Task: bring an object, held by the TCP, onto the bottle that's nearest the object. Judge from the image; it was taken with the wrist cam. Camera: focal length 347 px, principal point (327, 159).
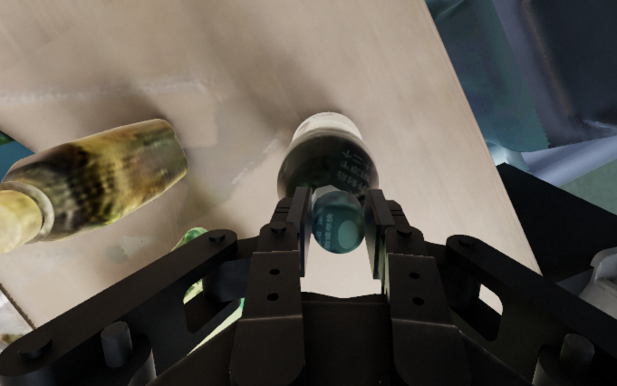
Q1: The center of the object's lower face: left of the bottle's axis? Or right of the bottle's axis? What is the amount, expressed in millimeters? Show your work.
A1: Leading end at (337, 214), bottle at (328, 210)
Gap along the axis ≈ 13.9 mm
Pushed straight on, it lands at (336, 203)
Its miss has a component of 9.0 px right
Scale that way ≈ 2.0 px/mm
Offset = 9.0 / 2.0 = 4.5 mm
=> right, 4.5 mm
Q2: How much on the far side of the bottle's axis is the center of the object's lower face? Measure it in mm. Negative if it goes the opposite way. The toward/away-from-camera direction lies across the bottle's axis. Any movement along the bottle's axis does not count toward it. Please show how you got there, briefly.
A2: Leading end at (337, 214), bottle at (328, 210)
Gap along the axis ≈ 13.9 mm
Pushed straight on, it lands at (336, 203)
Its miss has a component of 6.4 px towards the camera
Scale that way ≈ 1.88 px/mm
Offset = 6.4 / 1.88 = 3.4 mm
=> -3.4
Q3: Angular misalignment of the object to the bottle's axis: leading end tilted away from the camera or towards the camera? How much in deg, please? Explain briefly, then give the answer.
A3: Leading end at (337, 214)
10 mm back along its center line: (338, 225)
If it were straight, that would be at (338, 223)
The difference has a component of 1.6 px away from the camera
At about 2.15 px/mm, that's 1.6 / 2.15 = 0.7 mm
Its rear end leans asin(0.7 / 10) = 4° that way, so its leading end points towards the camera
=> towards, 4°
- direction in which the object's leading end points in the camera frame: [0.00, -0.30, 0.95]
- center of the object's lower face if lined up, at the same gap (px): (328, 221)
